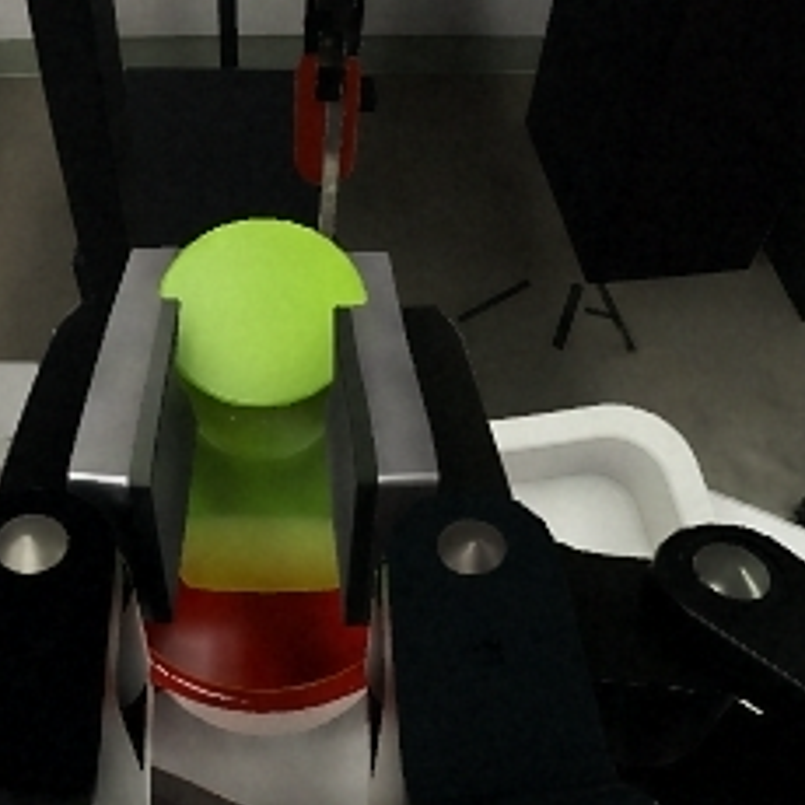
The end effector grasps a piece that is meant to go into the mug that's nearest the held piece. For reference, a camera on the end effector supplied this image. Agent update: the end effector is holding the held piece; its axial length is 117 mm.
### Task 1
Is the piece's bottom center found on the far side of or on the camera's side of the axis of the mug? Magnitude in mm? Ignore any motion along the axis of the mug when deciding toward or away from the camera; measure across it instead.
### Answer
Camera's side, 4.3 mm
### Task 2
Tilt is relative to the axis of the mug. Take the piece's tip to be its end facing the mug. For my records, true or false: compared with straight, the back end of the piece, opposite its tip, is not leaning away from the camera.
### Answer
True
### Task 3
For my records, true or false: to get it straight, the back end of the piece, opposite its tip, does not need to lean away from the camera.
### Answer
False
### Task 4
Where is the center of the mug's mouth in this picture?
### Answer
[264, 526]
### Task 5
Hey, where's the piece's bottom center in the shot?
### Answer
[266, 532]
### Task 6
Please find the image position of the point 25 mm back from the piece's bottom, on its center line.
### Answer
[266, 509]
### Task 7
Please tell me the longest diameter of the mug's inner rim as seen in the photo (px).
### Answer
341 px
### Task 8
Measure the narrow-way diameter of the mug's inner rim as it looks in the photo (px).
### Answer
302 px
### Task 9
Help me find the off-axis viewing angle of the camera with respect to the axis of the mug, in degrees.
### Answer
23°
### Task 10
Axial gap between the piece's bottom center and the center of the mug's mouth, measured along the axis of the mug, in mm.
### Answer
6.2 mm
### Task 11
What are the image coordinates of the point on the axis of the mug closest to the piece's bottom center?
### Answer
[263, 516]
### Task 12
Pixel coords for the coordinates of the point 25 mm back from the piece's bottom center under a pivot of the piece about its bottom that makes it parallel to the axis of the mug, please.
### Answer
[265, 487]
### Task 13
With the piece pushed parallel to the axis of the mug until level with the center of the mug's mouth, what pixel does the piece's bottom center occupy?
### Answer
[267, 542]
